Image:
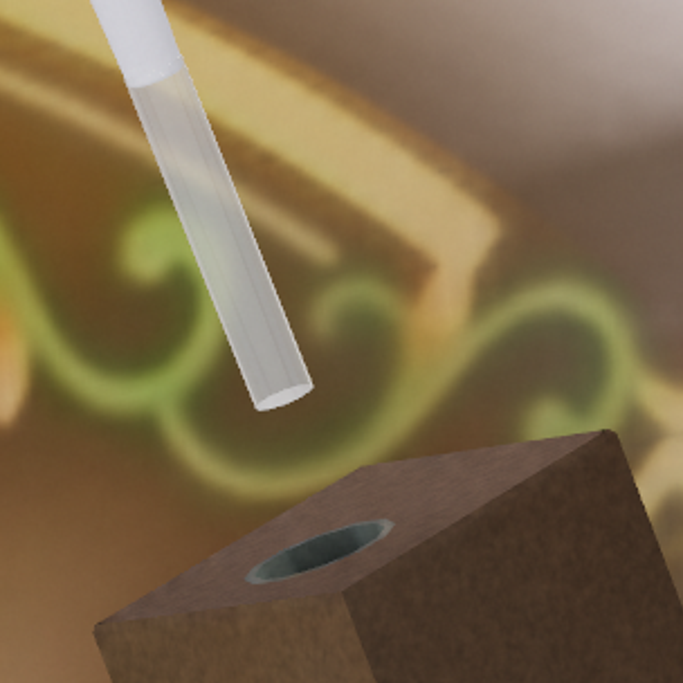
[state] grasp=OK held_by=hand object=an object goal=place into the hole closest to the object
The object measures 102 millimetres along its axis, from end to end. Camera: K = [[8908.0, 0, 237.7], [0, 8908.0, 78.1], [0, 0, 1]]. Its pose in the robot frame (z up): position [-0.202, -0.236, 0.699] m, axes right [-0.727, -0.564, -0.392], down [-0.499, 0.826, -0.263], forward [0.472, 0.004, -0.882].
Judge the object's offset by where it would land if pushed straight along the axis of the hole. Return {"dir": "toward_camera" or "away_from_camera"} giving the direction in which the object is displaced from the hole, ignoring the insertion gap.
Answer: {"dir": "toward_camera"}
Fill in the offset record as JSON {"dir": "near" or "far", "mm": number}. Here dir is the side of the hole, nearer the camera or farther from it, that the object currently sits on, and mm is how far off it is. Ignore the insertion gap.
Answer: {"dir": "near", "mm": 9.1}
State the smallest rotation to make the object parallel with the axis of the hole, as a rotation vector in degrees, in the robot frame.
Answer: [2, 2, 0]
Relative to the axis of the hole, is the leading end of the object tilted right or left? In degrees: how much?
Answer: 1° right
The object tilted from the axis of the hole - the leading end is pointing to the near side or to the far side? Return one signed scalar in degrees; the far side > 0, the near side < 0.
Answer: 2
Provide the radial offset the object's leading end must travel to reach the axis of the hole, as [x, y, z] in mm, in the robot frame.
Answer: [6.1, 0.8, -6.9]
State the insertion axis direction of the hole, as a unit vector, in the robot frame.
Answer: [-0.65, 0.56, -0.51]
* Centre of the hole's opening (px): (319, 551)
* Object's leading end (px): (284, 397)
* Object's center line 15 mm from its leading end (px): (213, 220)
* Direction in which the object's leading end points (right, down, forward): [0.36, 0.91, 0.19]
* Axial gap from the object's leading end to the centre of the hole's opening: 14.1 mm
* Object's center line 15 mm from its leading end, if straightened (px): (215, 217)
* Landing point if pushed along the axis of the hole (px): (349, 565)
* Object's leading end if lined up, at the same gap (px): (255, 385)
